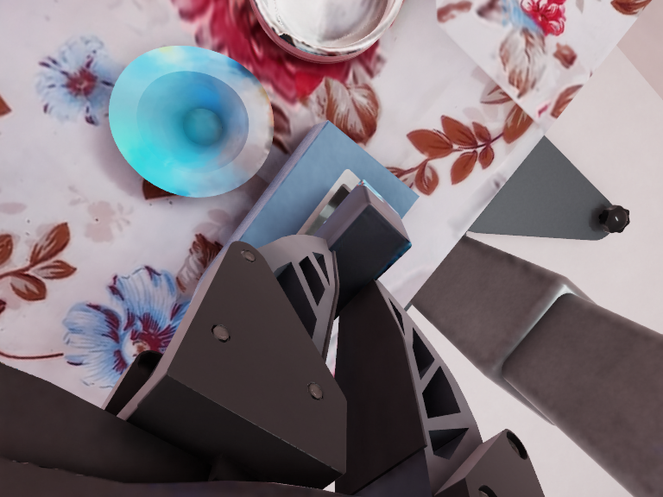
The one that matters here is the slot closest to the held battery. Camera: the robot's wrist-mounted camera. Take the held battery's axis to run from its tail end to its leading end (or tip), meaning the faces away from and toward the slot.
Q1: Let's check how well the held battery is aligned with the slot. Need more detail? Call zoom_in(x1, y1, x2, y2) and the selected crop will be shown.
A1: zoom_in(180, 130, 450, 400)
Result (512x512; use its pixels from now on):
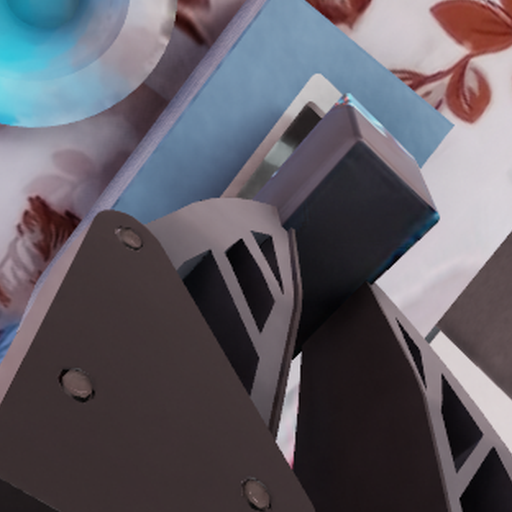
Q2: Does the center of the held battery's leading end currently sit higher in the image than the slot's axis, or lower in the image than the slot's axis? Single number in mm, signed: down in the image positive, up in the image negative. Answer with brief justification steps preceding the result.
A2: Leading end at (306, 208), slot at (279, 224)
Gap along the axis ≈ 9.3 mm
Pushed straight in, it lands at (297, 198)
Its miss has a component of 24.8 px up in the image
Scale that way ≈ 4.99 px/mm
Offset = 24.8 / 4.99 = 5.0 mm
So: -5.0
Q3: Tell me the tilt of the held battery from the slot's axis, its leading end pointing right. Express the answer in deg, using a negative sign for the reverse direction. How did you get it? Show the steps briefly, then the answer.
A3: Leading end at (306, 208)
20 mm back along its center line: (311, 258)
If it were straight, that would be at (330, 233)
The difference has a component of 18.2 px left
At about 6.04 px/mm, that's 18.2 / 6.04 = 3.0 mm
Its tail end leans asin(3.0 / 20) = 9° that way, so its leading end points right
So: 9
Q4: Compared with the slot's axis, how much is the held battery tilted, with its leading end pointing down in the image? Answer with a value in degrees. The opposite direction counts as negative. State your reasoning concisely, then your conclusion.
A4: Leading end at (306, 208)
20 mm back along its center line: (311, 258)
If it were straight, that would be at (330, 233)
The difference has a component of 25.0 px down in the image
At about 5.95 px/mm, that's 25.0 / 5.95 = 4.2 mm
Its tail end leans asin(4.2 / 20) = 12° that way, so its leading end points up in the image
So: -12
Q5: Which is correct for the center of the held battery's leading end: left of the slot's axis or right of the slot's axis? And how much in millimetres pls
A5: Right, 3.6 mm
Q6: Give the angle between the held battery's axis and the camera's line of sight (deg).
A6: 24°
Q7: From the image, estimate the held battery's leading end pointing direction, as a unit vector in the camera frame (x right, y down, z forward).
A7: [-0.02, -0.42, 0.91]
